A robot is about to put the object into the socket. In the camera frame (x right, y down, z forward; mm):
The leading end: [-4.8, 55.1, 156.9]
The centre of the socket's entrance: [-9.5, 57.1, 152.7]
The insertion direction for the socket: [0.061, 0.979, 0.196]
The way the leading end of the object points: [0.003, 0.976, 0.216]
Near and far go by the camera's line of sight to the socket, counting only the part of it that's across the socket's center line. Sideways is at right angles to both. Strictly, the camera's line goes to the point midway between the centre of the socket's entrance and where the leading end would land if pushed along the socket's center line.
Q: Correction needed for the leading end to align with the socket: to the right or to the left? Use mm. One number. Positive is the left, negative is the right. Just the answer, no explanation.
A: +5
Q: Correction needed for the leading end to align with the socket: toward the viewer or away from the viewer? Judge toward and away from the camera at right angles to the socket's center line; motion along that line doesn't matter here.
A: toward
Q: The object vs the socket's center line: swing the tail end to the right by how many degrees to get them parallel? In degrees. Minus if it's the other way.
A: -3
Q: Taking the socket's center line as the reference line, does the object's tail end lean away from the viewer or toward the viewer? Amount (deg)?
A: 1° toward
